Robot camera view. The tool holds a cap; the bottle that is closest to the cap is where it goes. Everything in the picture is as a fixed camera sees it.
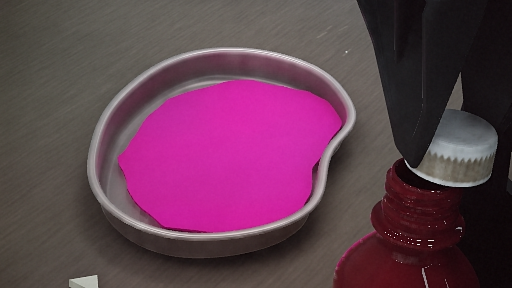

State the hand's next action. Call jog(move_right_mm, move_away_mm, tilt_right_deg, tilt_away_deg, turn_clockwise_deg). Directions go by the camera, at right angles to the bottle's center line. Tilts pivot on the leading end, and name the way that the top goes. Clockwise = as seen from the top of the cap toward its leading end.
jog(-6.8, -2.3, -2, -3, 0)
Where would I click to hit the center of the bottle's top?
[426, 172]
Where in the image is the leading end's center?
[447, 165]
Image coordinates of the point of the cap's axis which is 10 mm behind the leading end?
[453, 139]
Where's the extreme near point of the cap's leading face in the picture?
[444, 185]
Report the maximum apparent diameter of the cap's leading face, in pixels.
88
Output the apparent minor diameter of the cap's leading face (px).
40
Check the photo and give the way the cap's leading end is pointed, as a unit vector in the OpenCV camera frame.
[-0.12, 0.88, 0.47]
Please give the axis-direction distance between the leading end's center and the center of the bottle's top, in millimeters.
3.1
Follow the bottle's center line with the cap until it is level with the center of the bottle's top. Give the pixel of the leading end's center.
[446, 172]
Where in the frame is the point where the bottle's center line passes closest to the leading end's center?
[427, 165]
